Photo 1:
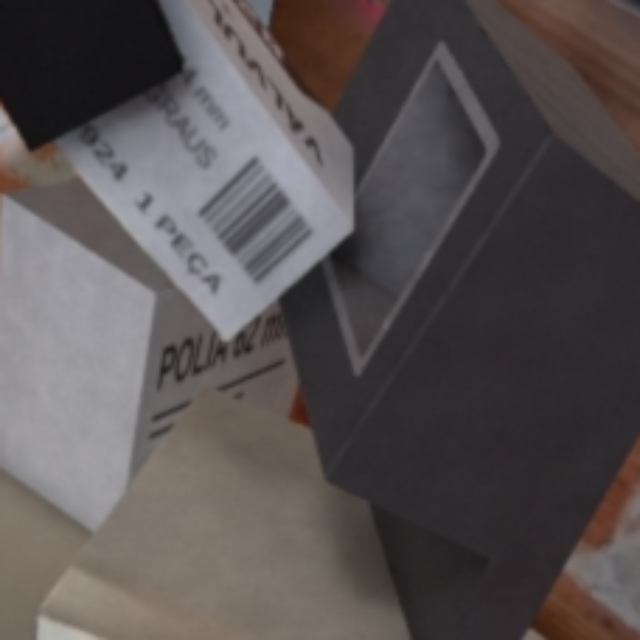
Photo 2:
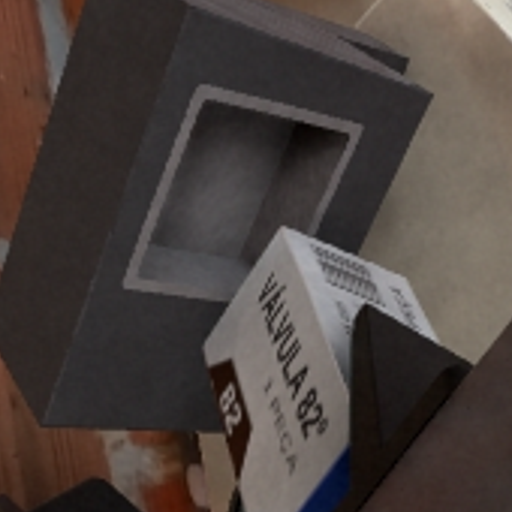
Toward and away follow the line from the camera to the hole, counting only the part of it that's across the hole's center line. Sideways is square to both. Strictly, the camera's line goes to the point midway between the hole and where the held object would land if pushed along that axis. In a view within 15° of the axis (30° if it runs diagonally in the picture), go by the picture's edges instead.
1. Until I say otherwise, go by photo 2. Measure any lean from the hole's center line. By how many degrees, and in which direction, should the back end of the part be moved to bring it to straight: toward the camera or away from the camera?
15°, away from the camera
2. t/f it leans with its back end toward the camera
true
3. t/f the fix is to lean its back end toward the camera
false
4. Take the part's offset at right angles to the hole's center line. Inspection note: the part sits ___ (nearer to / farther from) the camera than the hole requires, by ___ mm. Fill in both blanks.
Farther from, 27.8 mm
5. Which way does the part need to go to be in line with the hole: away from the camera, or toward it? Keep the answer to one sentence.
It needs to go toward the camera.
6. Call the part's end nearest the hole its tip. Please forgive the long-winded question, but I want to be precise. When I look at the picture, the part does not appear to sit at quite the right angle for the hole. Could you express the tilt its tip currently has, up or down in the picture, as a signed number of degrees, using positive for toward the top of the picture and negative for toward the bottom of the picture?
+14°
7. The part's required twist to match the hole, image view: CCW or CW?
CCW
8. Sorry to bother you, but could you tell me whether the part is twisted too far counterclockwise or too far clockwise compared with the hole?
Clockwise
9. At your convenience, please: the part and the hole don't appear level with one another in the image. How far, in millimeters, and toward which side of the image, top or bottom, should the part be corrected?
Toward the top, 8.3 mm
